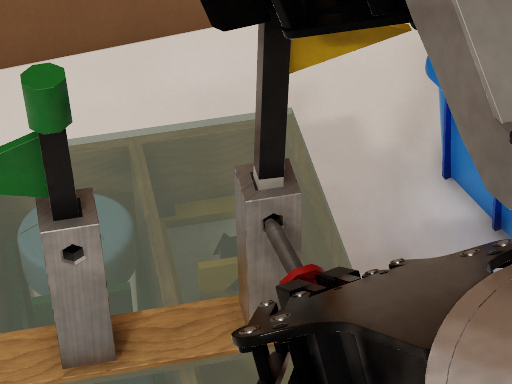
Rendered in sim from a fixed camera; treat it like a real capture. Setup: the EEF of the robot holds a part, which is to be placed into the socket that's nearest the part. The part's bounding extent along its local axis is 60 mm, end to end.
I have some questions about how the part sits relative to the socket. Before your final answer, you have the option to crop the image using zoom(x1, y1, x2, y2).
zoom(200, 170, 320, 290)
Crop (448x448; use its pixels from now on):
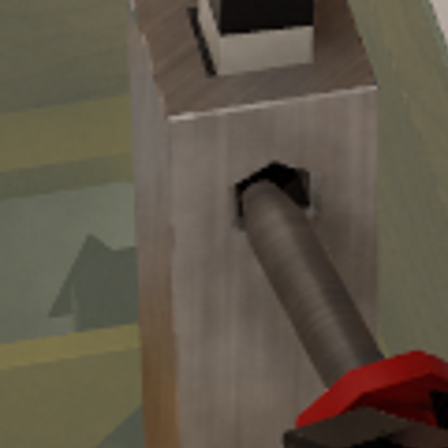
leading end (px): (257, 190)
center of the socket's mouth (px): (274, 199)
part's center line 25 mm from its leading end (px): (366, 395)
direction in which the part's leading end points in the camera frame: [-0.38, -0.72, 0.58]
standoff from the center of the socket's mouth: 5 mm
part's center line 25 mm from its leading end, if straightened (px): (316, 374)
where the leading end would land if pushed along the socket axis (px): (246, 158)
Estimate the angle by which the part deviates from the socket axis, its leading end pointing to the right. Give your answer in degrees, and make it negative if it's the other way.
-8
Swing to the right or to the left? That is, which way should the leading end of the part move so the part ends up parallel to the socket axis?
right
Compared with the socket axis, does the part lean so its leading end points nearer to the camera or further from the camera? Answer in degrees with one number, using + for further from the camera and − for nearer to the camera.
-12
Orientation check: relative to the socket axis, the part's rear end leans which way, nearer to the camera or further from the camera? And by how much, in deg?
further, 12°
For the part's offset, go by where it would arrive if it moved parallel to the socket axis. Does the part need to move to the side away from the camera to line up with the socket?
Yes
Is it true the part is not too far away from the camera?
Yes
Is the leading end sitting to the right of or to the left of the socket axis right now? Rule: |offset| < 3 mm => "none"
none
